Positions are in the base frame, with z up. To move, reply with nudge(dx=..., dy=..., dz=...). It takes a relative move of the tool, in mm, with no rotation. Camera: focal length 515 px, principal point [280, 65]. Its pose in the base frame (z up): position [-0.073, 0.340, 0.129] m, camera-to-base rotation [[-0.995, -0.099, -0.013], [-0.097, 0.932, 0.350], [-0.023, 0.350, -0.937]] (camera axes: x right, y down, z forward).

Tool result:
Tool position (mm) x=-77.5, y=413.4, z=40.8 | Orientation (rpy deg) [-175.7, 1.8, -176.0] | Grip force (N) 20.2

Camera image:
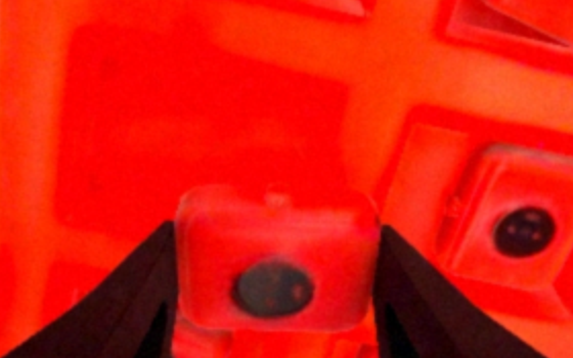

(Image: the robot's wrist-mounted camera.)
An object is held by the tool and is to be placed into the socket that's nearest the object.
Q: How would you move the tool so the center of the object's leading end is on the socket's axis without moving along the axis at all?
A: nudge(dx=20.4, dy=-6.7, dz=0.0)
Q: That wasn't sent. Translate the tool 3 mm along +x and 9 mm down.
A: nudge(dx=3.0, dy=0.0, dz=-9.0)
